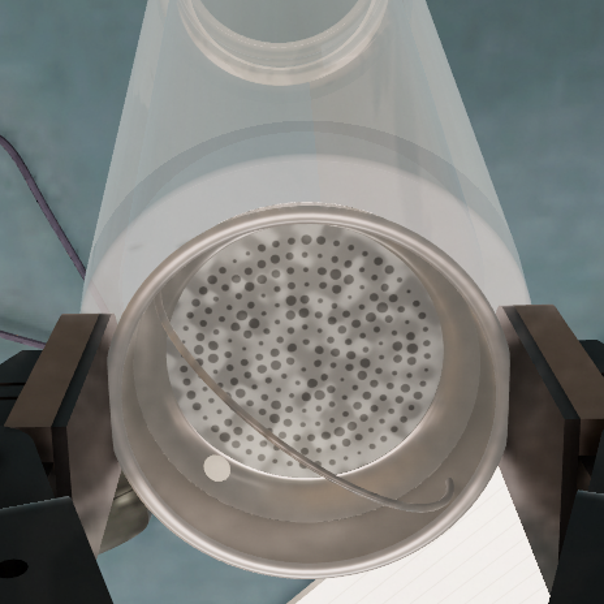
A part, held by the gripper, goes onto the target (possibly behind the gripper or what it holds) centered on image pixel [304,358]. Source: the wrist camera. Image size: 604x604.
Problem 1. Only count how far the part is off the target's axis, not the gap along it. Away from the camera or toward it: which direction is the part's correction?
Away from the camera.
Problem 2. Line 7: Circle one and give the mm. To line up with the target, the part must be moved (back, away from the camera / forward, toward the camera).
Back, away from the camera, 5.8 mm
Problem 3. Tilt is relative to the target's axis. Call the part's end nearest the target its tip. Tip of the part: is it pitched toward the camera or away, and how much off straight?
Away, 13°
